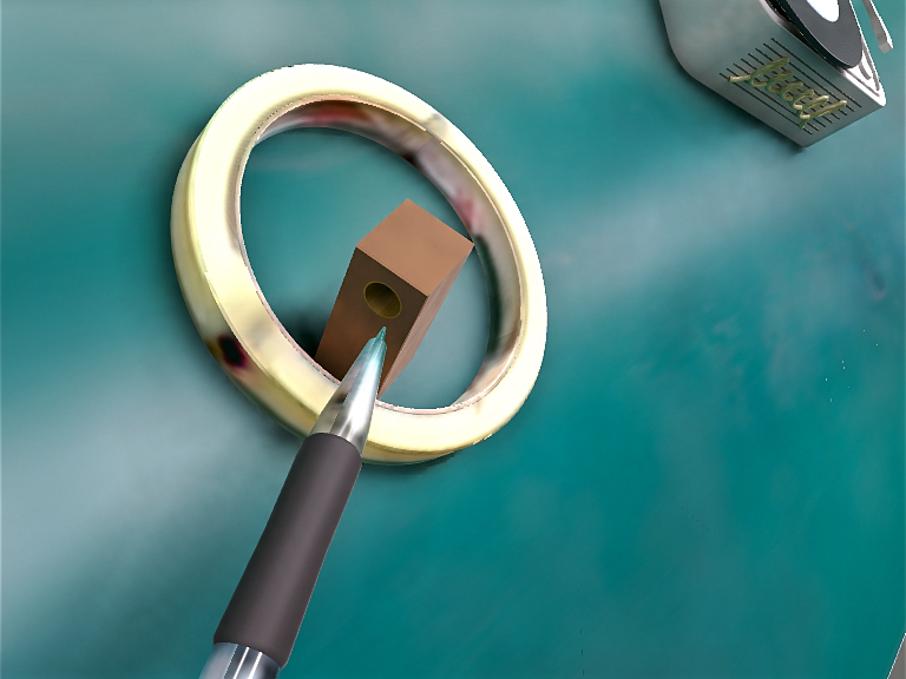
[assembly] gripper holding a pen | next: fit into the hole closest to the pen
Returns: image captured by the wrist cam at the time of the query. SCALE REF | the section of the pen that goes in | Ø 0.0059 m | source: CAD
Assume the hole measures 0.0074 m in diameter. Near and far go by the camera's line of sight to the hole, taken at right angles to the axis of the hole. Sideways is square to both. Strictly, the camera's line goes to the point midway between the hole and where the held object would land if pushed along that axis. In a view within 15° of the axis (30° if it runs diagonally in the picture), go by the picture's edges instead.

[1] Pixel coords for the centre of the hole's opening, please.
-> [382, 300]
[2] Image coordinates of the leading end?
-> [384, 327]
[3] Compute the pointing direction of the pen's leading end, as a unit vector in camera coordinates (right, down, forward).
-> [0.23, -0.71, 0.67]
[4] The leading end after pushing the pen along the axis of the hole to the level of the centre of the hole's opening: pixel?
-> [406, 304]
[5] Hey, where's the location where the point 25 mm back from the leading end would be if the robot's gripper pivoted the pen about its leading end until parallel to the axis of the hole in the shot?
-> [297, 423]
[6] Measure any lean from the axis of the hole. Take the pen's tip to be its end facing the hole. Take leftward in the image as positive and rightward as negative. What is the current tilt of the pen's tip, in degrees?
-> 15°
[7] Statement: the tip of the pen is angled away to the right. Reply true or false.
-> false
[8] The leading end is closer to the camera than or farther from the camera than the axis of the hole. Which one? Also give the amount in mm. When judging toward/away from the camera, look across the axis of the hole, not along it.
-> 3.5 mm closer
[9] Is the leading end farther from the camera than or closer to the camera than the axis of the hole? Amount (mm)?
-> 3.5 mm closer
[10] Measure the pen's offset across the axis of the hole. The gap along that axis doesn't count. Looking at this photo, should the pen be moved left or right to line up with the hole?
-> It should be moved left.
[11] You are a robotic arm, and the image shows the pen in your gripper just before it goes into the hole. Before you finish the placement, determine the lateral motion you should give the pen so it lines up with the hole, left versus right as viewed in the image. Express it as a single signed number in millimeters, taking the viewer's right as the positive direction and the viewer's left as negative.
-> -3.6 mm
